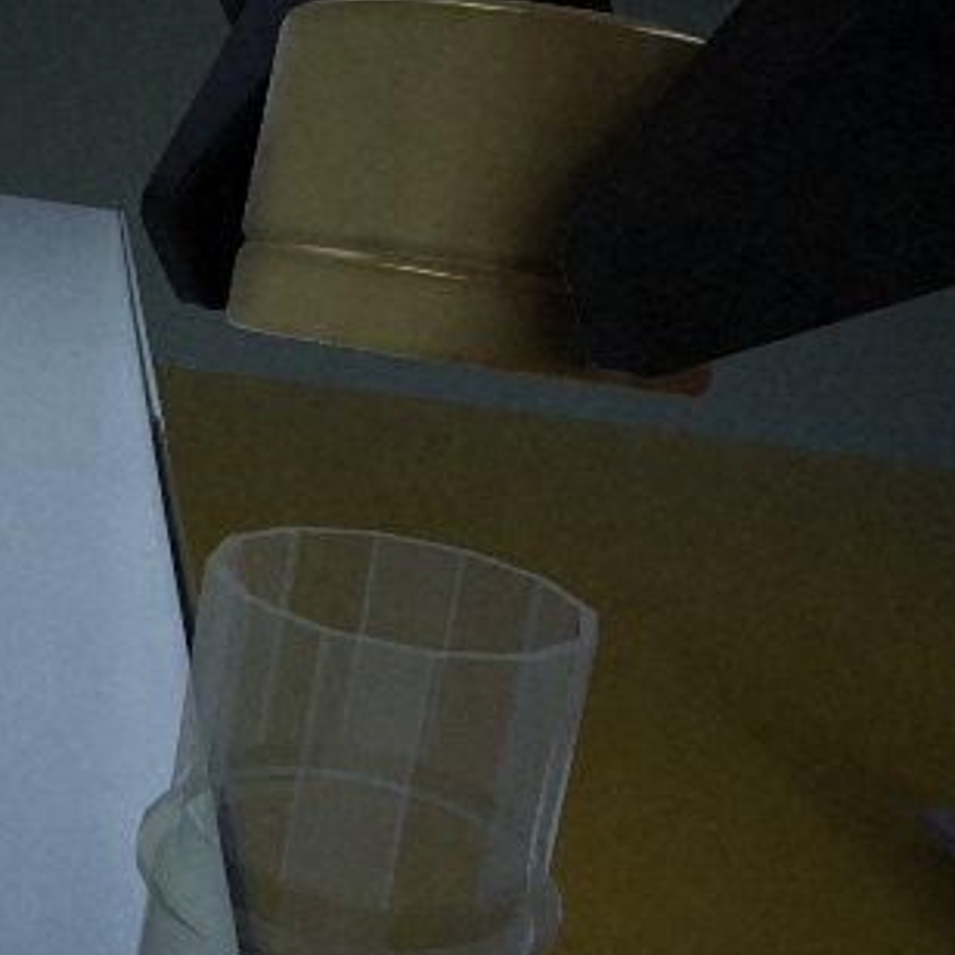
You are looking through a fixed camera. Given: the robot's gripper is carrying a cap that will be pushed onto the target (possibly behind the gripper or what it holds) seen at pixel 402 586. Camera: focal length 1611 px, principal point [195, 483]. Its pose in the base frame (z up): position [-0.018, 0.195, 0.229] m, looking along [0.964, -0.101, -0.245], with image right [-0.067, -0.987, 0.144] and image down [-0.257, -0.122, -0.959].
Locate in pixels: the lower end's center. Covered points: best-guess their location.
[462, 359]
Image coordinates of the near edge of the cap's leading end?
[462, 365]
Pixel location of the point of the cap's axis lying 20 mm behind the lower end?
[505, 100]
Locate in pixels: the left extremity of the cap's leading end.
[223, 323]
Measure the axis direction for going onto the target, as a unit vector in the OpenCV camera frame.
[-0.14, 0.96, 0.25]
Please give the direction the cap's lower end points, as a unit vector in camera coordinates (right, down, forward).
[-0.15, 0.98, 0.12]
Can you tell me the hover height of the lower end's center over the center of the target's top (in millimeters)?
19.3 mm
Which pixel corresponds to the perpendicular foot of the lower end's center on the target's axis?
[445, 355]
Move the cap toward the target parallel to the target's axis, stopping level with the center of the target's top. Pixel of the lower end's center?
[418, 592]
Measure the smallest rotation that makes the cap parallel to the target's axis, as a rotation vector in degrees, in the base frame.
[-1, -7, 0]
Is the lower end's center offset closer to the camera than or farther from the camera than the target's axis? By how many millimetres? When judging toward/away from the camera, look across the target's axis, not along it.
Closer, 0.9 mm
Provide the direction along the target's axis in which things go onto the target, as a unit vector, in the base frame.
[0.00, 0.00, -1.00]
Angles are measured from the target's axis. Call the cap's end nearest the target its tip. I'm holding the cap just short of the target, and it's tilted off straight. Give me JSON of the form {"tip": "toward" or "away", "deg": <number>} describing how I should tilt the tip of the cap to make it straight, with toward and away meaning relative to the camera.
{"tip": "away", "deg": 7}
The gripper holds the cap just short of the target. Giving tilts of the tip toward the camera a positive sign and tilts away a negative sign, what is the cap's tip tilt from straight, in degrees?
+7°
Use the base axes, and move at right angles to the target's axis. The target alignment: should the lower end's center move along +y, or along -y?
+y
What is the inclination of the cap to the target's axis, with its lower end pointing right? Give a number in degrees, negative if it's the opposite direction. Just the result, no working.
1
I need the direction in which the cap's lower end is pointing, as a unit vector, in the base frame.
[-0.13, 0.01, -0.99]
